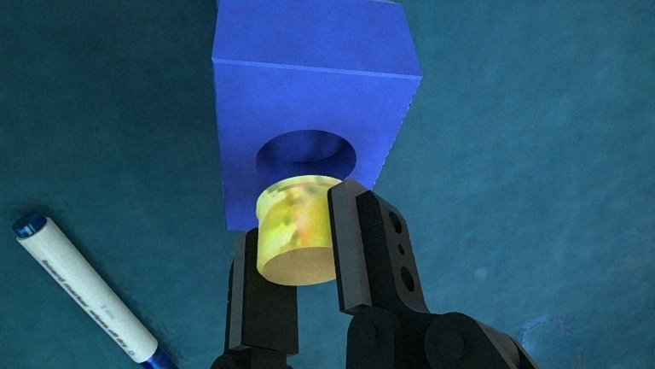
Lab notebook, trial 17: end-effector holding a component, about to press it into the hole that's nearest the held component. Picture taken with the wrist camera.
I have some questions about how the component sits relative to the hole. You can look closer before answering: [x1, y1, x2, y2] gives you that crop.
[180, 100, 420, 340]
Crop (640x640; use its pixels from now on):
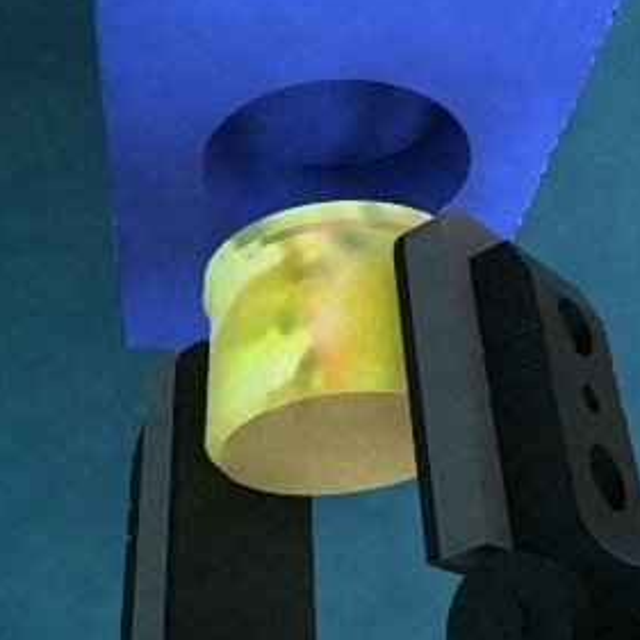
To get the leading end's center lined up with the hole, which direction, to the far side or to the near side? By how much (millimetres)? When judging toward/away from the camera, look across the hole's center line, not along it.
3.7 mm to the near side
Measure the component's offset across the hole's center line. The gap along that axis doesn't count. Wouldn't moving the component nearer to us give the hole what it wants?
Yes
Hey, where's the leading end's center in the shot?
x=338, y=276
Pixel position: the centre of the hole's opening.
x=337, y=169
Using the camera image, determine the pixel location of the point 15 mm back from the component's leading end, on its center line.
x=345, y=385
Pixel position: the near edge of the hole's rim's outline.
x=333, y=77
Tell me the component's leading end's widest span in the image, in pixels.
266
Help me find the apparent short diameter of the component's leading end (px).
141
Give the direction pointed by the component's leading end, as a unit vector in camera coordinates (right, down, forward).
[-0.08, -0.82, 0.56]
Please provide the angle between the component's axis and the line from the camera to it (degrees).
58
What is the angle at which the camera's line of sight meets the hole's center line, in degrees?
53
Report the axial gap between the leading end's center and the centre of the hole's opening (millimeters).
13.8
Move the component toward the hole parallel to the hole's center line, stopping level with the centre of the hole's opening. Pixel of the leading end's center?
x=334, y=186
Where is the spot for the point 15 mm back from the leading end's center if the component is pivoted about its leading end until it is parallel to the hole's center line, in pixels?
x=343, y=385
